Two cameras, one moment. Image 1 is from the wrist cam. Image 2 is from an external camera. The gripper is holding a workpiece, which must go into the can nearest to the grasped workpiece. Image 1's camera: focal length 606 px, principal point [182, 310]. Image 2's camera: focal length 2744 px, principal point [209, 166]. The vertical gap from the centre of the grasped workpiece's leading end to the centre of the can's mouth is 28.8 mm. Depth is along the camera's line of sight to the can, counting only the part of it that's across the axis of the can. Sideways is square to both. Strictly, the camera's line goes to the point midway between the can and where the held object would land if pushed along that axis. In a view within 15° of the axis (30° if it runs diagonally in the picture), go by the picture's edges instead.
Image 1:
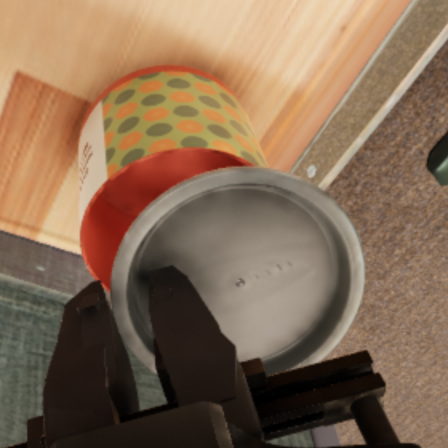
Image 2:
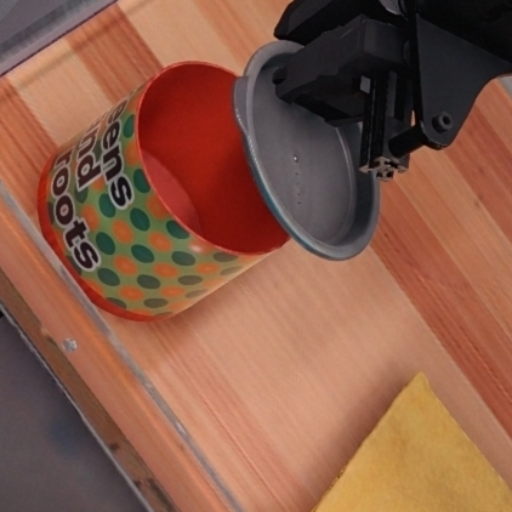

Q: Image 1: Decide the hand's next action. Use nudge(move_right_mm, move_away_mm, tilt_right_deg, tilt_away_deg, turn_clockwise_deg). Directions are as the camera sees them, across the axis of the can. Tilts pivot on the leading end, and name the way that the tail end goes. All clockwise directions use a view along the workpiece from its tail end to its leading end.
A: nudge(-11.5, 5.4, 0, 16, 0)
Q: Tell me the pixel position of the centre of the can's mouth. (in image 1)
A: [184, 239]
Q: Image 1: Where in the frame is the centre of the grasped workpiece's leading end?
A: [235, 281]
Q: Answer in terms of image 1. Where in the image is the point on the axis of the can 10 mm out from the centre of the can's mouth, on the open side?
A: [188, 260]
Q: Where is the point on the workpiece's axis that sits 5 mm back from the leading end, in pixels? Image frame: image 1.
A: [238, 290]
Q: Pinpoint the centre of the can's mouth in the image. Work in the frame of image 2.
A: [223, 156]
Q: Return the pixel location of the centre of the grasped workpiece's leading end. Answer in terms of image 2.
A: [295, 156]
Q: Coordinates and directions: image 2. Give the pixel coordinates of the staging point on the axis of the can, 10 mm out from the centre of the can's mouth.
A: [243, 142]
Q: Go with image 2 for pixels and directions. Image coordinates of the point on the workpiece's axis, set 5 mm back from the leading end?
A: [309, 150]
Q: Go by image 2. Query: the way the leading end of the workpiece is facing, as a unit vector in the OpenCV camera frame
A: [-0.78, 0.30, 0.54]
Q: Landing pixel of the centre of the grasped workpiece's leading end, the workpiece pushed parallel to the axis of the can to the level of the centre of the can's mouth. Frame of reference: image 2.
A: [236, 196]
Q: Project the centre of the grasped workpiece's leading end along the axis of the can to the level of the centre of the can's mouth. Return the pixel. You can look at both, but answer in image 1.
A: [217, 217]
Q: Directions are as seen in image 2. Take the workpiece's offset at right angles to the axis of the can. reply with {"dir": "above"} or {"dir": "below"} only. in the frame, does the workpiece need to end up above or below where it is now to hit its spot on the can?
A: {"dir": "above"}
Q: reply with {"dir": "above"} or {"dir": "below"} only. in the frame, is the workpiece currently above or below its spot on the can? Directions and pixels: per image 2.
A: {"dir": "below"}
